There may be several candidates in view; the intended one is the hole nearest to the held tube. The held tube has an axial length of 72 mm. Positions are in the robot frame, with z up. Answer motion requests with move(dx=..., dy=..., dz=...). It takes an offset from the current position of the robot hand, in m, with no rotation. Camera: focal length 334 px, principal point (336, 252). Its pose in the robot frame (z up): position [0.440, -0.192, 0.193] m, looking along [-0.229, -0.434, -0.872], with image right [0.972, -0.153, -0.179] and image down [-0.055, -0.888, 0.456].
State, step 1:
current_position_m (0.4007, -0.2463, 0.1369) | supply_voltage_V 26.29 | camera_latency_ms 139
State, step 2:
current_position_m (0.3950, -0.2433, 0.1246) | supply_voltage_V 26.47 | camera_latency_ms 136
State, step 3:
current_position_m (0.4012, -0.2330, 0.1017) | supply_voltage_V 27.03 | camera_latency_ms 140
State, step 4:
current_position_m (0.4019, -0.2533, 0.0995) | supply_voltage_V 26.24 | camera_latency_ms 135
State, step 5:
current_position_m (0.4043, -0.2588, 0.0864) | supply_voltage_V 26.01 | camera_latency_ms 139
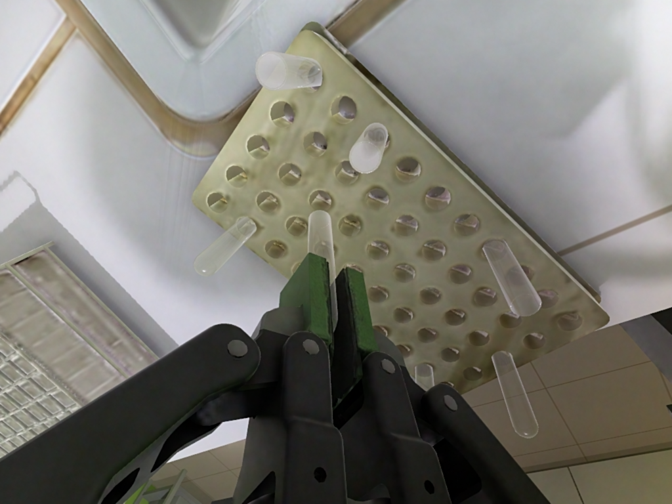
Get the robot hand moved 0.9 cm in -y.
move(dx=0.0000, dy=-0.0090, dz=0.0000)
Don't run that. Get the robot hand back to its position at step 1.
move(dx=-0.0036, dy=0.0125, dz=0.0505)
